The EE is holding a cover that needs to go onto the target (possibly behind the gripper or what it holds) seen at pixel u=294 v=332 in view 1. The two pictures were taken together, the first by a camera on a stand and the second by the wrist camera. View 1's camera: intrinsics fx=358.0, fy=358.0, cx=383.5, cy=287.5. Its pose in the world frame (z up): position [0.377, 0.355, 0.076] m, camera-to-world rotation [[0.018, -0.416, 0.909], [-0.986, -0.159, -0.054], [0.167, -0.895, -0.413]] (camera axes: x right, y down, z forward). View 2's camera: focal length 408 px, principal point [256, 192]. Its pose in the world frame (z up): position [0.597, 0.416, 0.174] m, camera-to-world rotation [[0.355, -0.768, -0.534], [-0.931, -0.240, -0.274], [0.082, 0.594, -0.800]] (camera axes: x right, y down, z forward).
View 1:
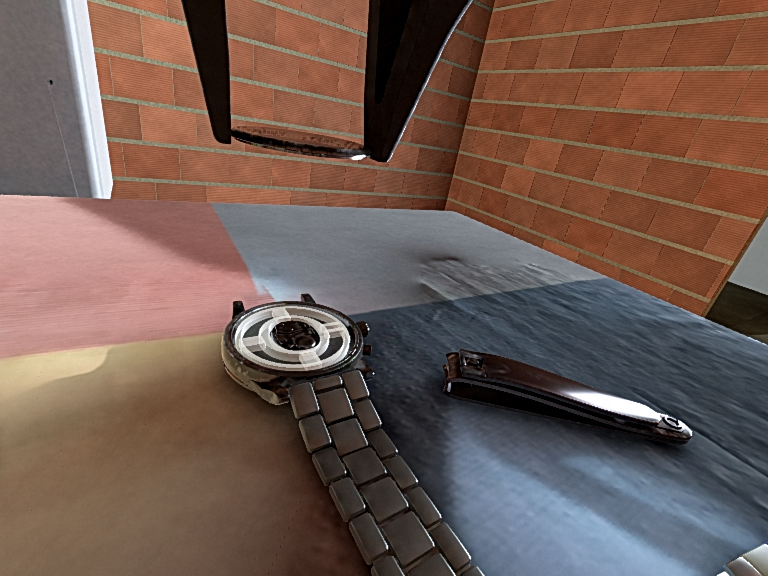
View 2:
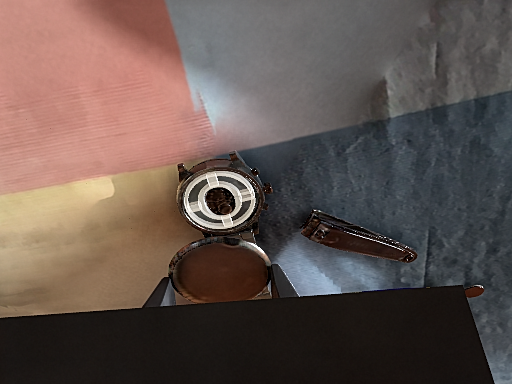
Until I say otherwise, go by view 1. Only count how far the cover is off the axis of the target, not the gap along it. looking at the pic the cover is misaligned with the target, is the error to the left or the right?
to the left

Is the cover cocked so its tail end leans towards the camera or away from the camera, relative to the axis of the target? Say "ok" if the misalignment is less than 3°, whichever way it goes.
ok

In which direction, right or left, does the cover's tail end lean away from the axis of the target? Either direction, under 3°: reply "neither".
neither

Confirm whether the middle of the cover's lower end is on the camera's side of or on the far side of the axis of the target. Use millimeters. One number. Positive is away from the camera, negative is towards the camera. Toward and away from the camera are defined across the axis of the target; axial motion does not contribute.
10.2

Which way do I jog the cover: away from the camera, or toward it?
toward
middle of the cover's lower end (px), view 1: [303, 146]
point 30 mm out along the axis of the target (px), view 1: [301, 245]
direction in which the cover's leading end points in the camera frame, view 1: [-0.16, 0.89, 0.43]
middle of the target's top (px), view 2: [220, 203]
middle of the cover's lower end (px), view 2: [220, 272]
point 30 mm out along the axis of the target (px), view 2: [220, 244]
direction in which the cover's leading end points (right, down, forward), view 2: [-0.07, -0.61, 0.79]
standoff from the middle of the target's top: 56.0 mm
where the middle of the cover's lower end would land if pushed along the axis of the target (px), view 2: [219, 186]
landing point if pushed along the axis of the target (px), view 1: [291, 315]
